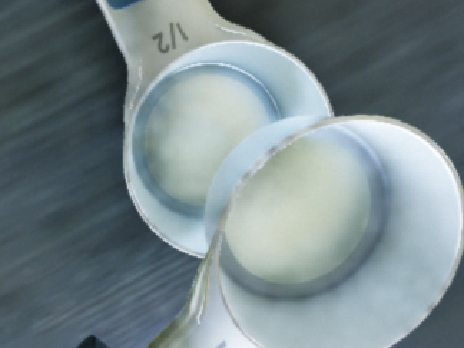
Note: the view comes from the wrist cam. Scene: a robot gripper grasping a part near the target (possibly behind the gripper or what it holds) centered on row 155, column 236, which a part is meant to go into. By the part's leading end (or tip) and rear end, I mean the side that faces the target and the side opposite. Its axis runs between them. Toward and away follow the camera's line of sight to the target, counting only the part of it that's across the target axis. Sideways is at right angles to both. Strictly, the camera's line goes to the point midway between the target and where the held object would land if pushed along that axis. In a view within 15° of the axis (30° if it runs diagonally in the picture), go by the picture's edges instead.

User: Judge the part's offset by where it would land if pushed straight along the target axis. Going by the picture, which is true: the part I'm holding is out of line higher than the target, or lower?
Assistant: lower
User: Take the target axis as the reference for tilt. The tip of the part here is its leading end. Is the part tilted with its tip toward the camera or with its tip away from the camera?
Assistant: It's tilted 2° with its tip away from the camera.
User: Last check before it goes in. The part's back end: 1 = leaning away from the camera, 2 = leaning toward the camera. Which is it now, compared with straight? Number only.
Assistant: 2
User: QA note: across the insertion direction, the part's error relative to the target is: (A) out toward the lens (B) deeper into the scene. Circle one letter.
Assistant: B
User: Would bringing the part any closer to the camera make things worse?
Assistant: No
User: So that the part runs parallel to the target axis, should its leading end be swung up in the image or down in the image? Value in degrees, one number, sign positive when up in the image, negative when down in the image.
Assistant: -4
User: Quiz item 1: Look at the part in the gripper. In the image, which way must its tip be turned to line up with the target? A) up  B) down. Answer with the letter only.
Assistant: B
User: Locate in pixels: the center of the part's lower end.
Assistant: (298,213)
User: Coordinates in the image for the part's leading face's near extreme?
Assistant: (217,168)
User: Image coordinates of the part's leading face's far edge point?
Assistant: (368,252)
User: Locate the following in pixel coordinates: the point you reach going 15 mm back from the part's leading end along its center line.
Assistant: (322,233)
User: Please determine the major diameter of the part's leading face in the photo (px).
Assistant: 194
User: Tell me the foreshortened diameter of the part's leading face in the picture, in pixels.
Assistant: 171
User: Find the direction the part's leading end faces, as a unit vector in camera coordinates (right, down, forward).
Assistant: [-0.17, -0.27, 0.95]
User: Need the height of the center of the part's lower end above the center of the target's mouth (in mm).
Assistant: 26
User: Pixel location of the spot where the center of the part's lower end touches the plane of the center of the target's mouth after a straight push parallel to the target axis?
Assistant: (262,191)
